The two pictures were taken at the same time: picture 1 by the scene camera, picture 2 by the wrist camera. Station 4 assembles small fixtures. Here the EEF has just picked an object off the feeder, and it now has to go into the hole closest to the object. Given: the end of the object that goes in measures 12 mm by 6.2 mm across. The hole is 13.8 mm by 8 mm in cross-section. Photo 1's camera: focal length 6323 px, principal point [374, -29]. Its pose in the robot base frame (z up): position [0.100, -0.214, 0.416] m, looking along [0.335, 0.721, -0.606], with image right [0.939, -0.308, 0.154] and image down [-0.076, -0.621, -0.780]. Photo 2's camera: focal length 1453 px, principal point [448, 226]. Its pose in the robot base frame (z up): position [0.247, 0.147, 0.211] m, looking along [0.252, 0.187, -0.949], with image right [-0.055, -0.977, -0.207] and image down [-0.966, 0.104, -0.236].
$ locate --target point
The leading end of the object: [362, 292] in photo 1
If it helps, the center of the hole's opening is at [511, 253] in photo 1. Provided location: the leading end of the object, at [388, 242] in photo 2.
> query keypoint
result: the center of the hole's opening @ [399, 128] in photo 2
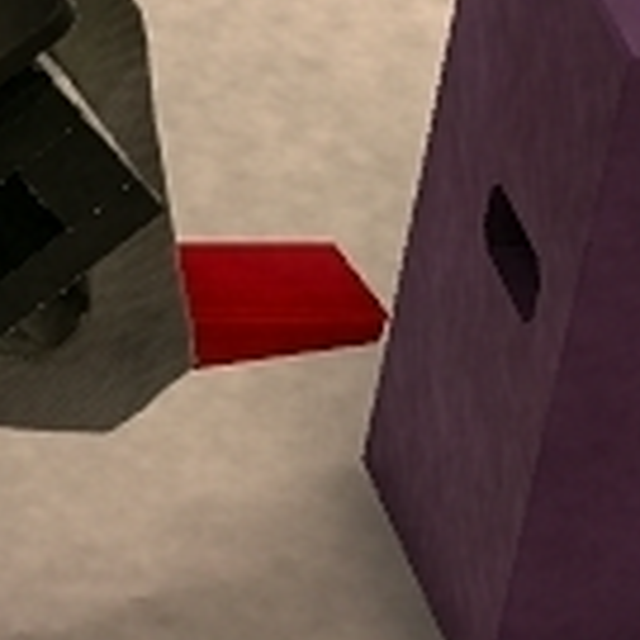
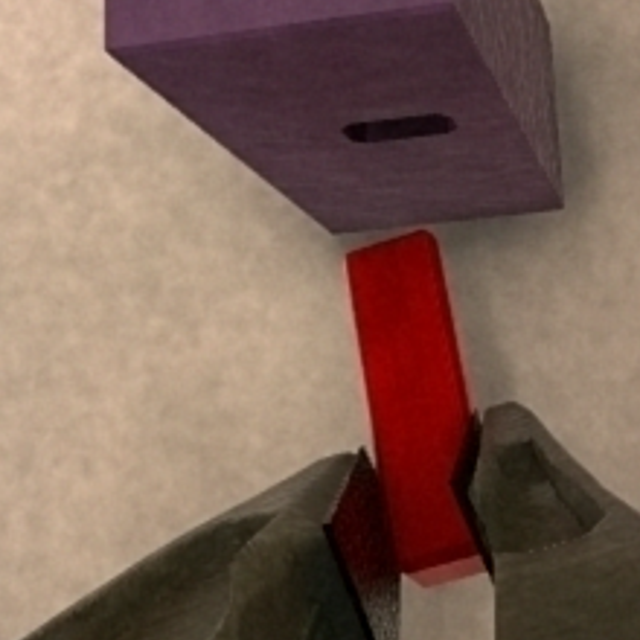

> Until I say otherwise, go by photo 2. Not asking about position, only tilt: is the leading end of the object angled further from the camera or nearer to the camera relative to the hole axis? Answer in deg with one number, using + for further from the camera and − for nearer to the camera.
14
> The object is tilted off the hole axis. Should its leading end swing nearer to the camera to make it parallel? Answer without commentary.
yes
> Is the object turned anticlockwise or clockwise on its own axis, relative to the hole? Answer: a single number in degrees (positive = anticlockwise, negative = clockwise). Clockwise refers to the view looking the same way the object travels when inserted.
2
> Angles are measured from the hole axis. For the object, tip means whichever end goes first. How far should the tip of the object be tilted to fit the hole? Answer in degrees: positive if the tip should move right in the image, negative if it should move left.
+8°
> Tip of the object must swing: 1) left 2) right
2
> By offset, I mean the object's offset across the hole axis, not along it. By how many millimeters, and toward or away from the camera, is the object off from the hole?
7.0 mm away from the camera.
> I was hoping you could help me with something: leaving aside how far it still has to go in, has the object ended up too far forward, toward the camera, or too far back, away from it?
back
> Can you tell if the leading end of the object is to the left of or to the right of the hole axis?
left
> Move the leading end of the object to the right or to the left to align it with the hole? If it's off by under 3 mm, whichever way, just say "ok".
ok
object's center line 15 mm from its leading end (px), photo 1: [226, 303]
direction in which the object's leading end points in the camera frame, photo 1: [0.82, -0.03, 0.58]
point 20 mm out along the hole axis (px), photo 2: [407, 289]
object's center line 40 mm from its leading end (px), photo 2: [451, 554]
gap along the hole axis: 12.4 mm
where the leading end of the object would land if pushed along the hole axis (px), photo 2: [384, 147]
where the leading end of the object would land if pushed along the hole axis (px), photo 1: [488, 280]
